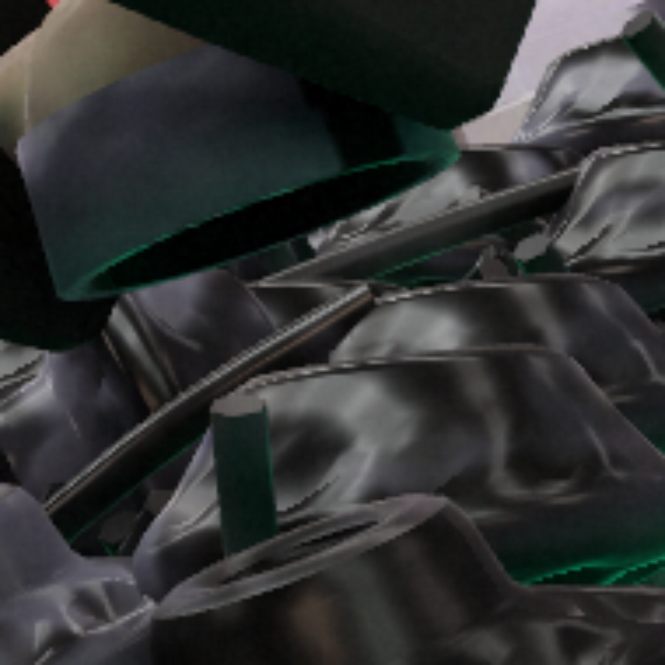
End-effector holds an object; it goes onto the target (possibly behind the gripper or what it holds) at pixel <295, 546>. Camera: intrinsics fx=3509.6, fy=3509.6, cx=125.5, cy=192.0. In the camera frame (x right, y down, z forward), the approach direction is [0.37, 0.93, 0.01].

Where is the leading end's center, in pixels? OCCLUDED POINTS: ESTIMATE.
(260, 226)
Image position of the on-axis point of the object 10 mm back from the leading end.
(202, 67)
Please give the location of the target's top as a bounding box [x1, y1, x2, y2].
[142, 484, 447, 610]
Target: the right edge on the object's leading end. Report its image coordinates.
(462, 153)
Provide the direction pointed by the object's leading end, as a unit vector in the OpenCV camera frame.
[0.33, 0.93, -0.15]
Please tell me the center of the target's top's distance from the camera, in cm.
19.9 cm
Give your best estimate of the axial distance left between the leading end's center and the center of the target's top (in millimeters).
17 mm
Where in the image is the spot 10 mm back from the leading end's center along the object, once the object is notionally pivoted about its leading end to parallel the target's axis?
(197, 66)
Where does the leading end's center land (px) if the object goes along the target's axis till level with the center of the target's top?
(368, 501)
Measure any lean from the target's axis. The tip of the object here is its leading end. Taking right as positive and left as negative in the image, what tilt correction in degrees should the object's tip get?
2°
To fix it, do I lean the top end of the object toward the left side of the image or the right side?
Left side
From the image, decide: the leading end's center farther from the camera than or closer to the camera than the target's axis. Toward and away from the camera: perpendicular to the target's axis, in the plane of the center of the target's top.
farther
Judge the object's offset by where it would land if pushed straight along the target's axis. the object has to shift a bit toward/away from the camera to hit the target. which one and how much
toward, 7 mm
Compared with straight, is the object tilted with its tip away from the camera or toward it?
It's tilted with its tip toward the camera.
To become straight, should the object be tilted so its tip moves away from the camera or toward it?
It should be tilted so its tip moves away from the camera.
